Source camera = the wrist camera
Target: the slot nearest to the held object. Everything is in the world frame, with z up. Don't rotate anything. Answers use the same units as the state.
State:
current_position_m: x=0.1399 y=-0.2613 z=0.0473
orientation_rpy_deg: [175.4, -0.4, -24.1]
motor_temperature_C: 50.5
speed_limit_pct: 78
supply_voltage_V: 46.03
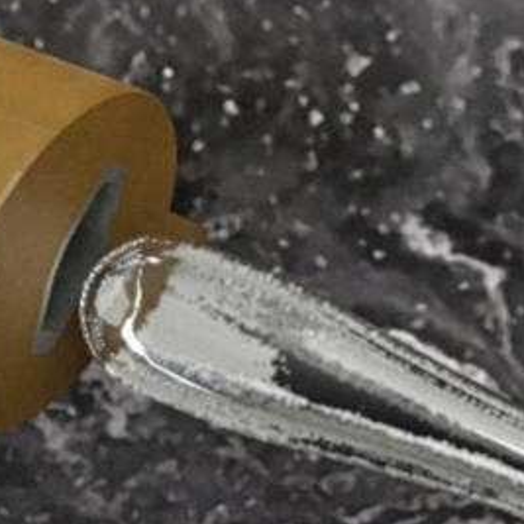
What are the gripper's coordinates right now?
x=0.1399 y=-0.2613 z=0.0473
